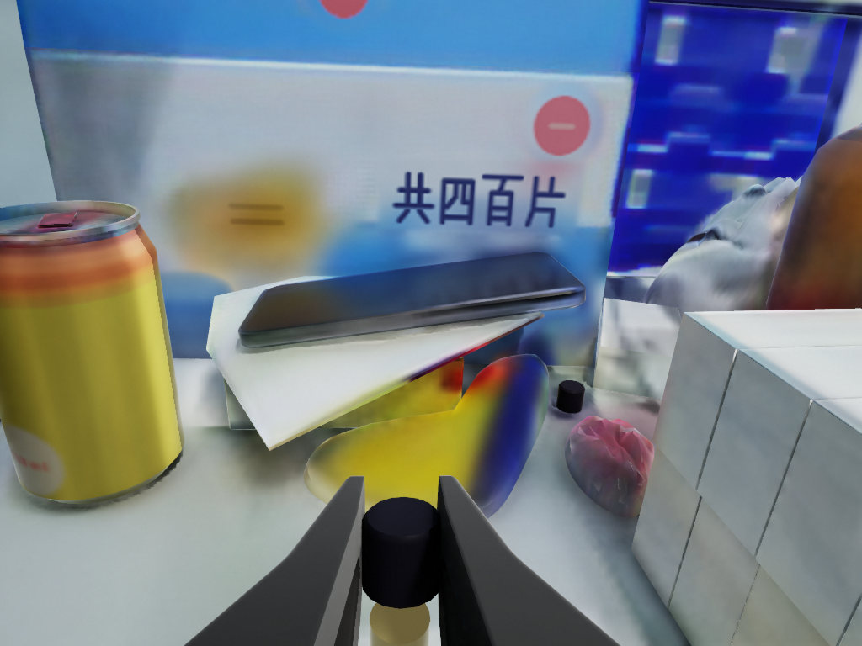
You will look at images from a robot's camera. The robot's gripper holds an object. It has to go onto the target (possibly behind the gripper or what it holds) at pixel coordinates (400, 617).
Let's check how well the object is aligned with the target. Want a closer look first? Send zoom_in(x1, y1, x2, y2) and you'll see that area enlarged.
zoom_in(310, 426, 530, 646)
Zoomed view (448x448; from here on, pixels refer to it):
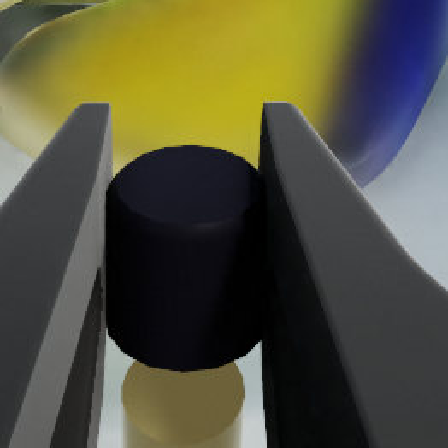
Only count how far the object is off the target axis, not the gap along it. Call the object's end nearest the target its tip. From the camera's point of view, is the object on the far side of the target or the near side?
The far side
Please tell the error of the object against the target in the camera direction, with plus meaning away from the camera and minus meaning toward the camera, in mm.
+1.7 mm
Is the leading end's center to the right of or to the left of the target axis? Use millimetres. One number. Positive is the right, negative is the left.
0.2
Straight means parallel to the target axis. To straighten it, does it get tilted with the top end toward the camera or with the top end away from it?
Top toward
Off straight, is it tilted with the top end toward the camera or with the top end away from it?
Top away
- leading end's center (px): (187, 319)
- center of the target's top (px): (183, 389)
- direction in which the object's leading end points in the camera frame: [-0.03, 0.98, 0.22]
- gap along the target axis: 7.0 mm
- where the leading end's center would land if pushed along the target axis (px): (185, 374)
